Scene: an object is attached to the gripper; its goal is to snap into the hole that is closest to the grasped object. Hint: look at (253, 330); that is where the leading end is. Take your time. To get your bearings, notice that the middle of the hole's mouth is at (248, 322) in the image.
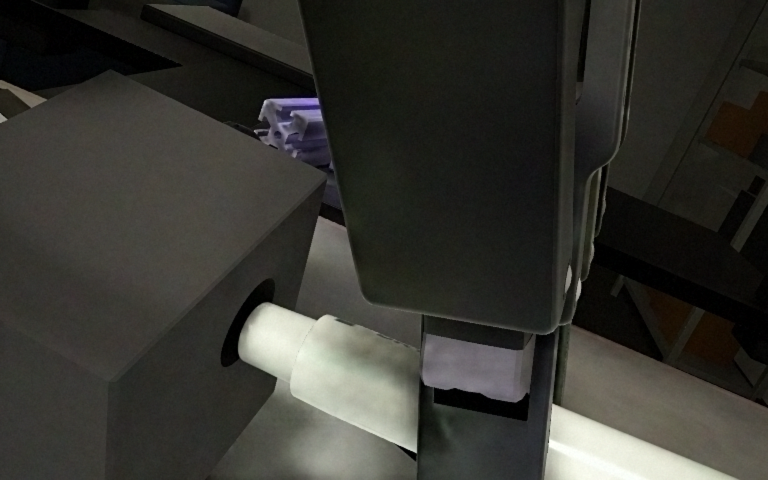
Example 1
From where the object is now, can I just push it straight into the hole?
Not yet. Tilt the object's rear end 5° toward the bottom of the picture and 7° further from the camera, pivoting on its leading end. Shift the object 1.0 mm toward the top of the picture and 1.2 mm nearer to the camera. Then slide it straight in.
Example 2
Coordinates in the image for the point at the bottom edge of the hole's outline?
(224, 367)
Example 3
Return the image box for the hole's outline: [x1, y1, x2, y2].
[220, 278, 274, 367]
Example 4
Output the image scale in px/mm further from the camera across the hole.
1.3
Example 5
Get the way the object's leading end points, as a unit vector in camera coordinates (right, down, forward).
[-0.90, -0.33, 0.28]
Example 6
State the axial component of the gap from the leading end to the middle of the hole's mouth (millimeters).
1.3
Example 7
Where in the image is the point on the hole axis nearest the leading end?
(254, 325)
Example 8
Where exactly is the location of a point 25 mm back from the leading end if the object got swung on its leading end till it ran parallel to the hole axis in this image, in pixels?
(358, 386)
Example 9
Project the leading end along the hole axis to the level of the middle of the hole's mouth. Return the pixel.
(247, 327)
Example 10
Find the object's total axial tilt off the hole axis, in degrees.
8
